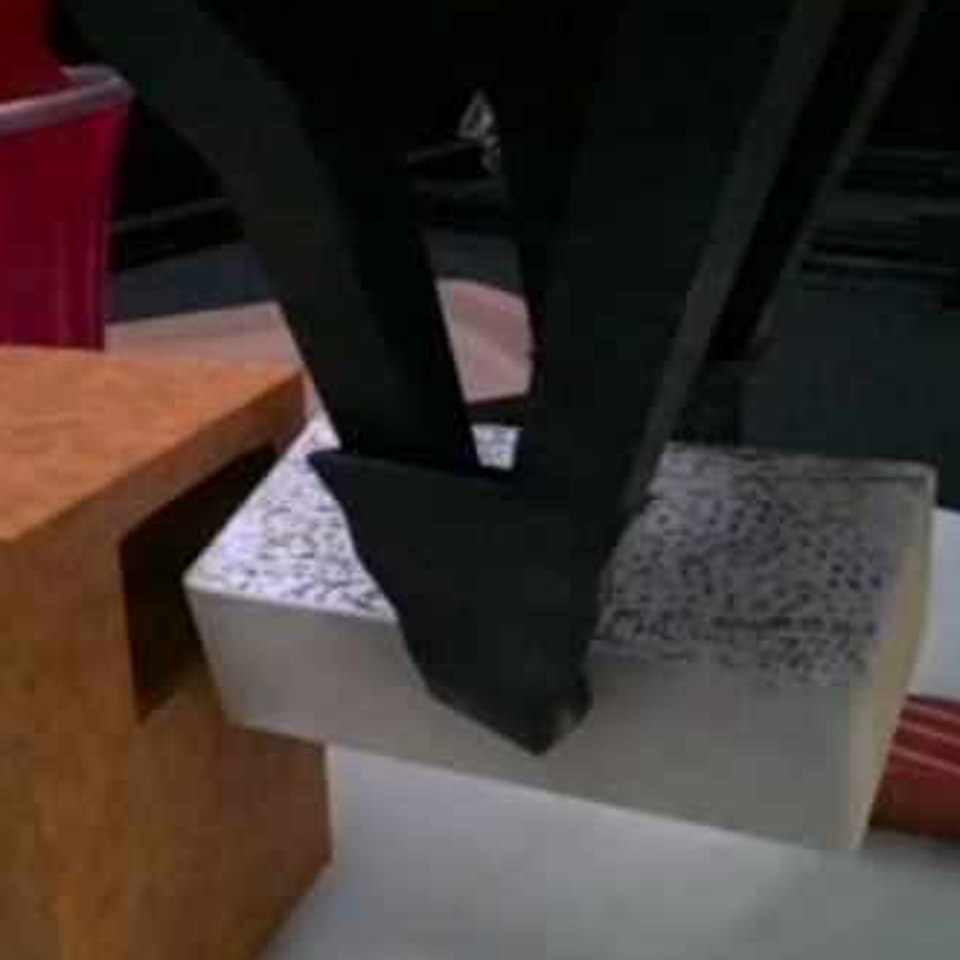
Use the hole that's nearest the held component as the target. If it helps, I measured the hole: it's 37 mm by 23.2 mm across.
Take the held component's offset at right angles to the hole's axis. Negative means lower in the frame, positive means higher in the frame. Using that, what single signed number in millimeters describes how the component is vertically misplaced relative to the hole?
+2.2 mm

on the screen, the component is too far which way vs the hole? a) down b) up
b

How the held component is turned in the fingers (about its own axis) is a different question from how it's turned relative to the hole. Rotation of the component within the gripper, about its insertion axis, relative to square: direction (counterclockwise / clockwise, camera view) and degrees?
counterclockwise, 17°

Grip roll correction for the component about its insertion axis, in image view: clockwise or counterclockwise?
clockwise

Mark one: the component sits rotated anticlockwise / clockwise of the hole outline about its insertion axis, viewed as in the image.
anticlockwise

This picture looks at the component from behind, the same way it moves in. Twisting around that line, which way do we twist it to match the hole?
Clockwise.

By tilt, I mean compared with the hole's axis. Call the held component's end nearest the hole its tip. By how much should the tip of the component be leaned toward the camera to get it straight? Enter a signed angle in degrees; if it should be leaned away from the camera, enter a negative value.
4°

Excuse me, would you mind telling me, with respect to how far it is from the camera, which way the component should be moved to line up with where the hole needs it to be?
Nearer the camera

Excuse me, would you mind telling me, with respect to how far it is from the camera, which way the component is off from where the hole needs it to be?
Too far from the camera
